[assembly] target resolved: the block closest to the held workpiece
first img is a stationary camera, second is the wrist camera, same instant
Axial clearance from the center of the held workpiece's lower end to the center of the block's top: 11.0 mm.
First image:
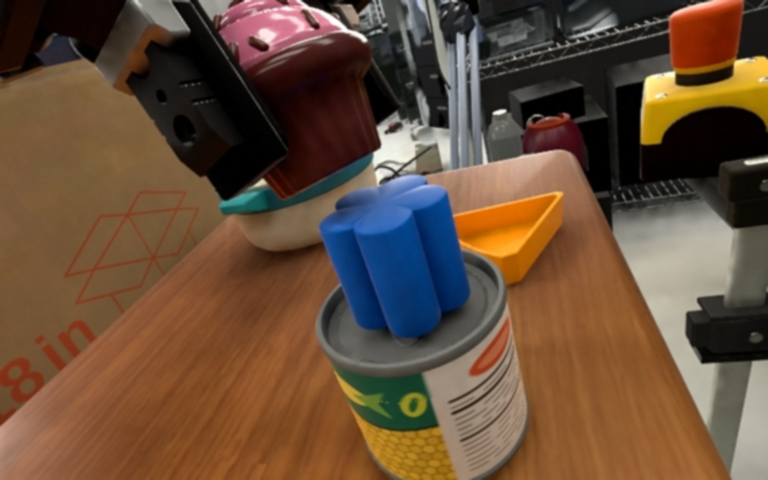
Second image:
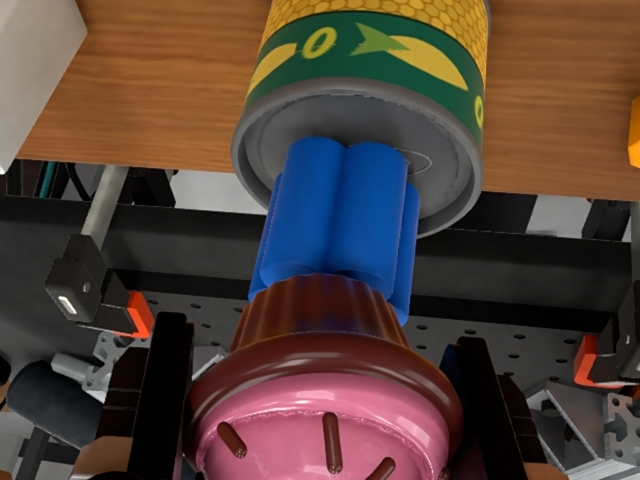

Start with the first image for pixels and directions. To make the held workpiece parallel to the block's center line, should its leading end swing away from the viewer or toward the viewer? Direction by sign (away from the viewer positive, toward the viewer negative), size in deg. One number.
16.4
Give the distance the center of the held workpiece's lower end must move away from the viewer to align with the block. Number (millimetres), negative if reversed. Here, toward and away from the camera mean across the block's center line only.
-5
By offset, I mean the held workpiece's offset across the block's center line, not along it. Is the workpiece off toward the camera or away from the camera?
away from the camera
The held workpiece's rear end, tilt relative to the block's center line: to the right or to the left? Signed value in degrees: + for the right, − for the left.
-9.5
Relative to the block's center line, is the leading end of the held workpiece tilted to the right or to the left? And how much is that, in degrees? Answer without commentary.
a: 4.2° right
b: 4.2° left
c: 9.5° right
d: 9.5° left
c
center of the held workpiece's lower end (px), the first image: (332, 174)
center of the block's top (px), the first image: (381, 202)
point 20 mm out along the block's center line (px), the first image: (360, 136)
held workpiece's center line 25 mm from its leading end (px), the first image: (289, 94)
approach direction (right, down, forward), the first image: [0.28, 0.85, 0.44]
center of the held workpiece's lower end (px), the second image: (317, 326)
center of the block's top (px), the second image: (326, 305)
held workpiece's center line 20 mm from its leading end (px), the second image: (320, 406)
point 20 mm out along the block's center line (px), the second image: (313, 386)
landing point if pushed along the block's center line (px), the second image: (325, 280)
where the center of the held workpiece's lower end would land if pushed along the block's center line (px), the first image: (344, 207)
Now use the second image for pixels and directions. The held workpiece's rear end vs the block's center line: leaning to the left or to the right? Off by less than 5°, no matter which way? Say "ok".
right
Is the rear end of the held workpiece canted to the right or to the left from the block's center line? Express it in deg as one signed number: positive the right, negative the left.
8.9
